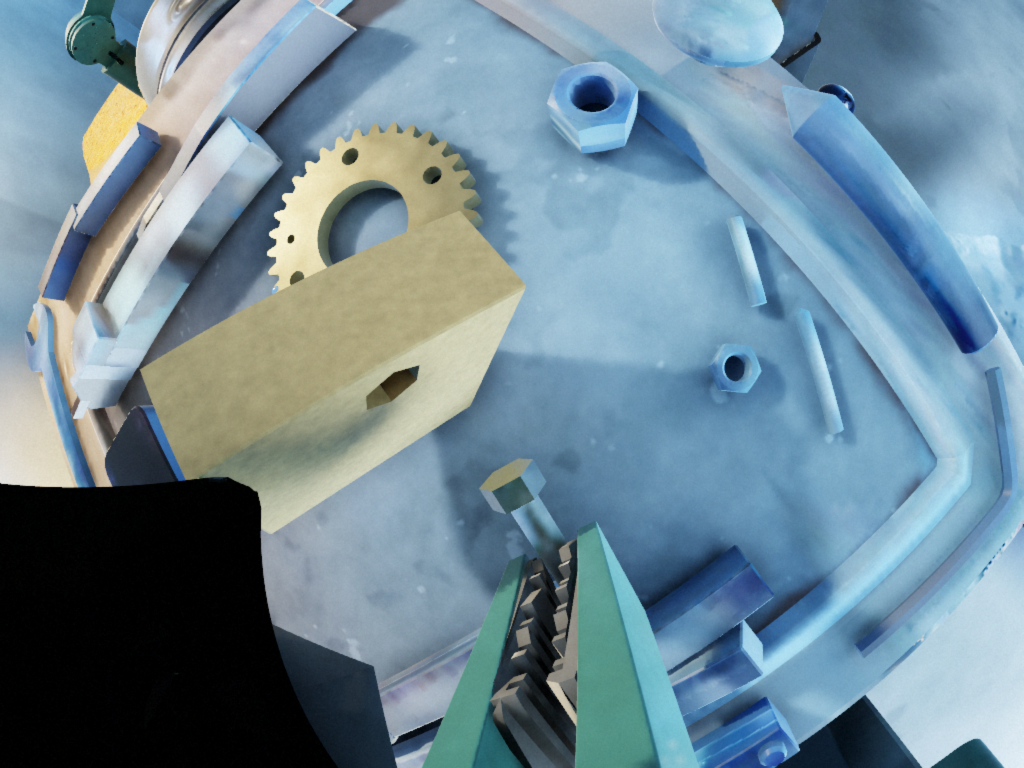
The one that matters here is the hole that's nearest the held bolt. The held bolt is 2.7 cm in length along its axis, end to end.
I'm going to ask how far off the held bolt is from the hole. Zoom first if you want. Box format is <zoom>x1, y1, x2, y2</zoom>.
<zoom>280, 190, 700, 610</zoom>
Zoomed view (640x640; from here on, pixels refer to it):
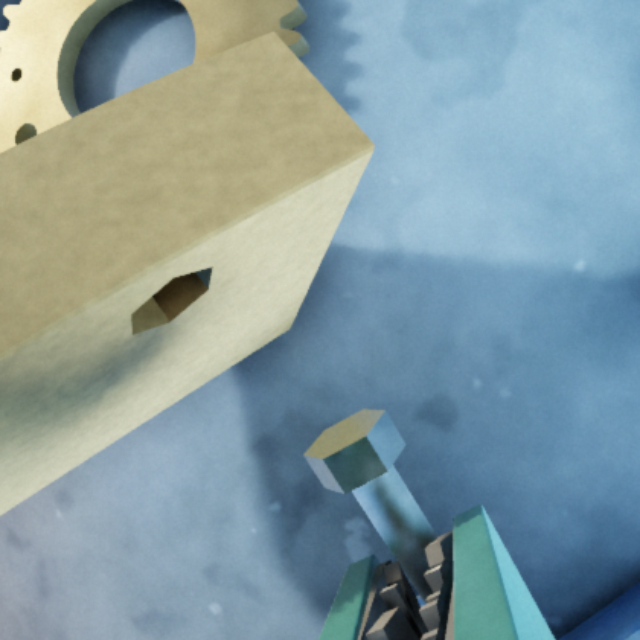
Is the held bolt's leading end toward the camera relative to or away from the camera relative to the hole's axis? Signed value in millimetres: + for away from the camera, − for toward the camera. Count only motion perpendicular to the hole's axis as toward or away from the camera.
-0.2
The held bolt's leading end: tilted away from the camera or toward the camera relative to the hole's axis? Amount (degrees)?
toward, 21 deg
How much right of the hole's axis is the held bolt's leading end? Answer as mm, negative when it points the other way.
7.2
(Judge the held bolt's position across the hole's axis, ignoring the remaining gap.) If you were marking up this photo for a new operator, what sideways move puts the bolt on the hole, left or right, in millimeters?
Left, 7.2 mm
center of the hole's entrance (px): (171, 301)
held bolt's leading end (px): (344, 433)
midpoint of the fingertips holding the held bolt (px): (454, 611)
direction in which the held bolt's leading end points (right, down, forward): [-0.50, -0.85, -0.15]
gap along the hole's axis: 25.7 mm
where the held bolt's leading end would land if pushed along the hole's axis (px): (218, 266)
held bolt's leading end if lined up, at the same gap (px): (295, 469)
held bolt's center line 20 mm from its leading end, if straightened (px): (448, 565)
